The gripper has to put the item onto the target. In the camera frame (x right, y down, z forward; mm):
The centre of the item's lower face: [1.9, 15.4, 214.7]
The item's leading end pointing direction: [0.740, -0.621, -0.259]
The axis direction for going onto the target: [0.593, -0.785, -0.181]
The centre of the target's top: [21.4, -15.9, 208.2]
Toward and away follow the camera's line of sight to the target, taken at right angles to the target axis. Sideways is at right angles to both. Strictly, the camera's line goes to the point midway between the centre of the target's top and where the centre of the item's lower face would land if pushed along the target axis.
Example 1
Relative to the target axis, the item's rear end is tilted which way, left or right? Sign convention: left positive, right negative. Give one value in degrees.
13
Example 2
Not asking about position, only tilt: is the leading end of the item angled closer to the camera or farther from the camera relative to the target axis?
closer
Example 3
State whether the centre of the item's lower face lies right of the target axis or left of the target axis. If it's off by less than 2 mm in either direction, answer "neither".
right
